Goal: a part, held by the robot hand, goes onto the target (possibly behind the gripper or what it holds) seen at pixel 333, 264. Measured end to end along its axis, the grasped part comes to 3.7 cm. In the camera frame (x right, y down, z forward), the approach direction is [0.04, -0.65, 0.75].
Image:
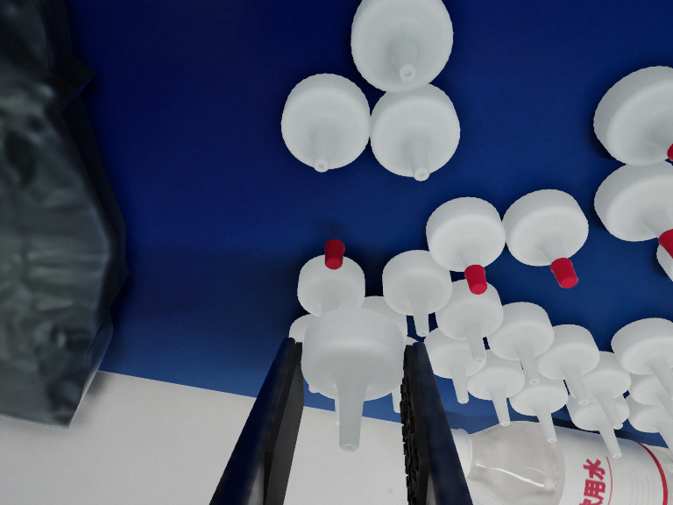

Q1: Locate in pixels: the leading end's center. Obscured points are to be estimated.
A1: (353, 340)

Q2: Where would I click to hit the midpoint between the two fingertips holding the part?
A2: (352, 374)

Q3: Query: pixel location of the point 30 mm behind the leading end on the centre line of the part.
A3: (350, 423)

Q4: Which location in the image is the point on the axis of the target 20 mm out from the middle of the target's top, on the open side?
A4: (331, 302)

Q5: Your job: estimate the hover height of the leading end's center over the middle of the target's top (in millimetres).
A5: 33 mm

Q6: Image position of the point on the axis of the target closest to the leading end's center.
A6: (329, 331)

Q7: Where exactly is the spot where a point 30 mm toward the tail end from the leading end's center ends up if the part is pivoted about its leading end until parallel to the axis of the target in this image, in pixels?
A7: (352, 423)

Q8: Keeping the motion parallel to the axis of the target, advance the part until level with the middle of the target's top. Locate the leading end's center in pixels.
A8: (354, 272)

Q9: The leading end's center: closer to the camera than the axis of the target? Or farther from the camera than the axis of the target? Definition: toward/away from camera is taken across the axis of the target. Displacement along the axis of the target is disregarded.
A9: Farther

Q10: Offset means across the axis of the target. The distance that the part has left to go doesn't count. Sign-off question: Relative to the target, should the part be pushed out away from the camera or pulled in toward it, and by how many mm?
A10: In toward the camera, 4 mm

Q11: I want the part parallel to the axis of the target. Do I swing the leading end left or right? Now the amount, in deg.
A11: Left, 1 deg
